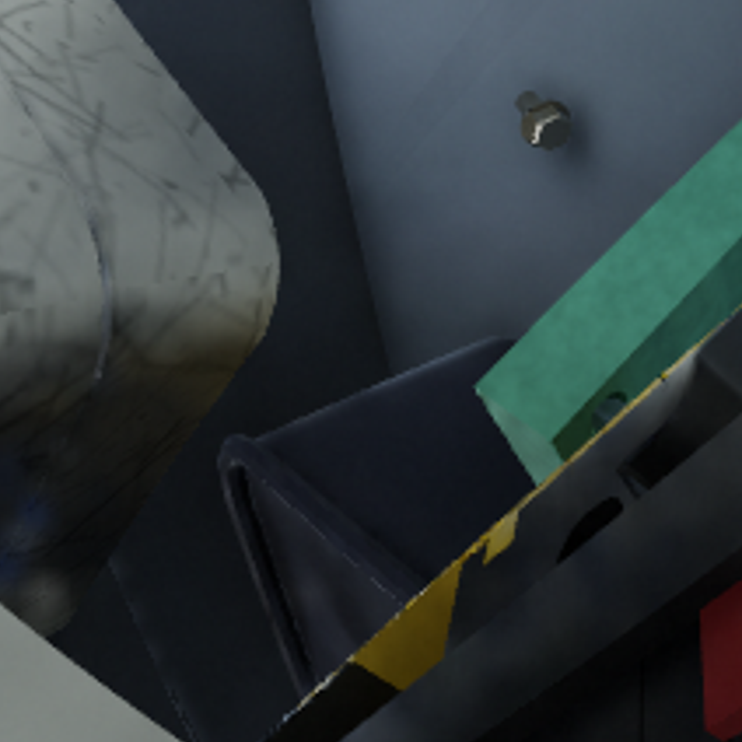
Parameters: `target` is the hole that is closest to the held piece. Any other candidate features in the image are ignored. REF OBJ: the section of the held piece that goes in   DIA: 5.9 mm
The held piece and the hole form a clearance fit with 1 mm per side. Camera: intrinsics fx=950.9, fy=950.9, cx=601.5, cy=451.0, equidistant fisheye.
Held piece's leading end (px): (606, 415)
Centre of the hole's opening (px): (609, 414)
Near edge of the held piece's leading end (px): (596, 408)
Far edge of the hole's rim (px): (620, 421)
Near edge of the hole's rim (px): (598, 407)
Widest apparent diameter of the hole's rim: 53 px
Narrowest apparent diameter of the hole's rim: 26 px
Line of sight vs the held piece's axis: 50.1°
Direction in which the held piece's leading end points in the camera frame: [-0.63, -0.46, 0.63]
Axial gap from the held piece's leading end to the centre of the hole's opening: 0.7 mm
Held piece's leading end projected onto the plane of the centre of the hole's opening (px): (603, 413)
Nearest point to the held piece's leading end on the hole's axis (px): (613, 417)

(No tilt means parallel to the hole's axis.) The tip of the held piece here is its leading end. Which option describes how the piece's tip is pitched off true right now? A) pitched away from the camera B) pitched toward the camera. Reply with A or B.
A

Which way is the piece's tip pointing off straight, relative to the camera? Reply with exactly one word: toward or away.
away

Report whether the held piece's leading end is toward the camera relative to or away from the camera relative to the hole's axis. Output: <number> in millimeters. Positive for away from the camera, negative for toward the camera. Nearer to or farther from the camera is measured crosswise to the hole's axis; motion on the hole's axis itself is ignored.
-1.8
